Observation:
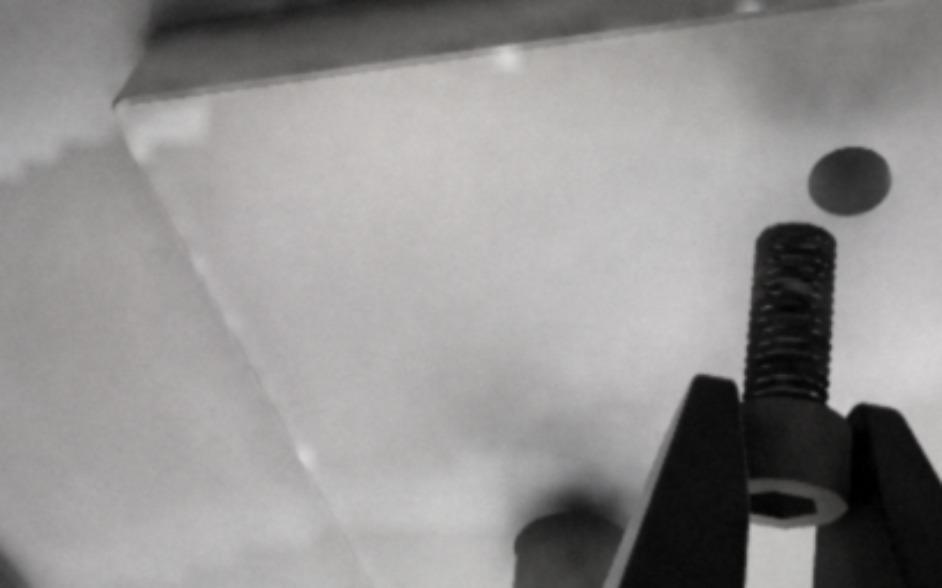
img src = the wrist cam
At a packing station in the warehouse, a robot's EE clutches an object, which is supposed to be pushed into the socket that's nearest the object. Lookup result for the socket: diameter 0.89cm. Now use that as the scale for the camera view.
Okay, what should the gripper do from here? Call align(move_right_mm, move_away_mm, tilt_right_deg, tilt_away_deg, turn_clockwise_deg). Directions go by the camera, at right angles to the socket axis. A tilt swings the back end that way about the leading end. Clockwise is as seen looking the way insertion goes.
align(6.5, 2.6, 9, -18, 0)
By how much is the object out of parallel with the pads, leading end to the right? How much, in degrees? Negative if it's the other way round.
2.2
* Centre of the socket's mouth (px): (850, 182)
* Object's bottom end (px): (796, 240)
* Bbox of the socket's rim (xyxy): [808, 148, 891, 215]
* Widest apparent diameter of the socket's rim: 83 px
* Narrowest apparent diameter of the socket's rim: 66 px
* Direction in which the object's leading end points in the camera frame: [0.09, -0.88, 0.47]
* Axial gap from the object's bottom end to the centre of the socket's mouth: 11.8 mm
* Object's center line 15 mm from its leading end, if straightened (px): (807, 342)
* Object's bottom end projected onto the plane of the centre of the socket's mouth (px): (788, 172)
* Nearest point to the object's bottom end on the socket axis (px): (861, 251)
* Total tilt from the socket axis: 20.4°
